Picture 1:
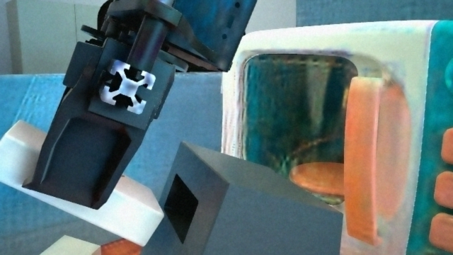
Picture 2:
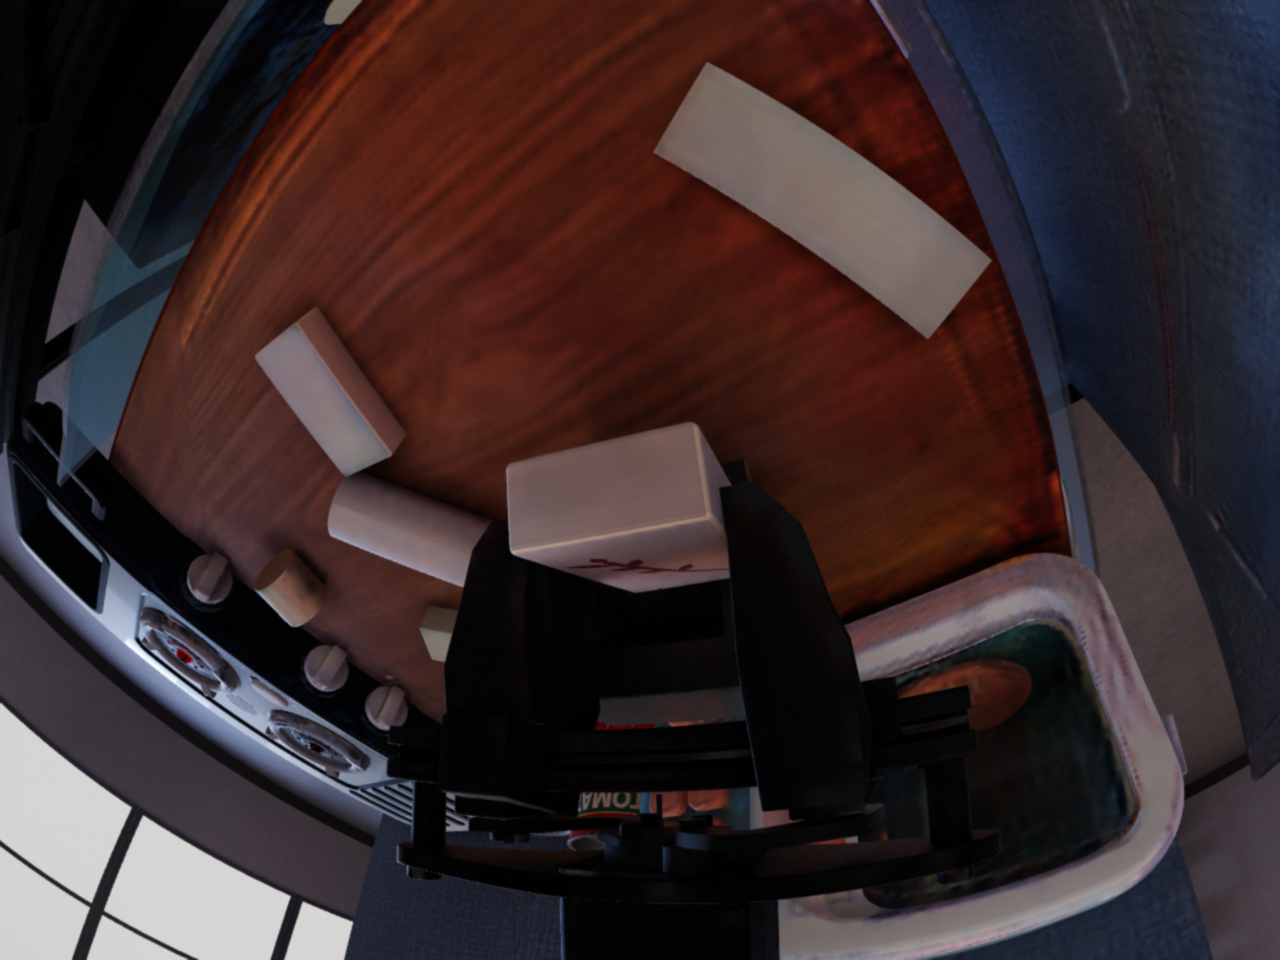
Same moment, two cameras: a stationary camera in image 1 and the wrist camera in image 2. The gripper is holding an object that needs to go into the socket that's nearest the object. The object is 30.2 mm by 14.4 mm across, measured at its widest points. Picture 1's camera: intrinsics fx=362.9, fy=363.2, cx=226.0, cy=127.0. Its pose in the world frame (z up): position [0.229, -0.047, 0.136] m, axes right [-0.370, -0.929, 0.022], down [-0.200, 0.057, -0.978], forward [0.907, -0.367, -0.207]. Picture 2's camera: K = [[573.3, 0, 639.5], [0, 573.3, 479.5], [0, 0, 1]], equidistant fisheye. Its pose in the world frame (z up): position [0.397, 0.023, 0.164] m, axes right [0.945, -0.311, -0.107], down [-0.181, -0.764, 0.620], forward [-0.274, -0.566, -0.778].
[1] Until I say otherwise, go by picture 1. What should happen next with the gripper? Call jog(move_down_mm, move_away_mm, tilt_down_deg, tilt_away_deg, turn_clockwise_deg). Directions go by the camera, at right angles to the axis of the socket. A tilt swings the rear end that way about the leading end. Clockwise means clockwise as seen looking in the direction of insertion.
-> jog(-6.5, -13.7, 14, 4, 1)

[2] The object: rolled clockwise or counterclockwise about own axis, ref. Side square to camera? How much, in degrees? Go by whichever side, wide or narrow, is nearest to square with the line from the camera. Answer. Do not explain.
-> Clockwise, 15 degrees
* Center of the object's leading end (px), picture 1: [148, 216]
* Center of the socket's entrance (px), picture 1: [179, 205]
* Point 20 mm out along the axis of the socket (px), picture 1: [129, 194]
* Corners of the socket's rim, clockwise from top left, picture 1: [176, 172], [199, 201], [182, 245], [163, 208]
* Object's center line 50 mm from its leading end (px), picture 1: [30, 156]
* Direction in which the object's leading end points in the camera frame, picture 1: [0.76, 0.52, 0.40]
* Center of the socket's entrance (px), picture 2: [657, 611]
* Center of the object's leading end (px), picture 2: [690, 554]
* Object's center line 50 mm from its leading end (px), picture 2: [621, 505]
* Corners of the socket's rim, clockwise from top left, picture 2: [597, 588], [720, 570], [725, 636], [596, 650]
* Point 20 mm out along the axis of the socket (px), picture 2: [629, 583]
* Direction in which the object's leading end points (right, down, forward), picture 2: [0.30, 0.27, 0.91]
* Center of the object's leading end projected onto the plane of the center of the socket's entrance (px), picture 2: [697, 564]
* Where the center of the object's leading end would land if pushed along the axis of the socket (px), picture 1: [163, 219]

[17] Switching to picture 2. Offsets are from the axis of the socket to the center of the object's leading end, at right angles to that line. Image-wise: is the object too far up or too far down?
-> Too far up

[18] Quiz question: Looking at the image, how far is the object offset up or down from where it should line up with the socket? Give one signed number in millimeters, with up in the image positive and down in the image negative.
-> +10.9 mm
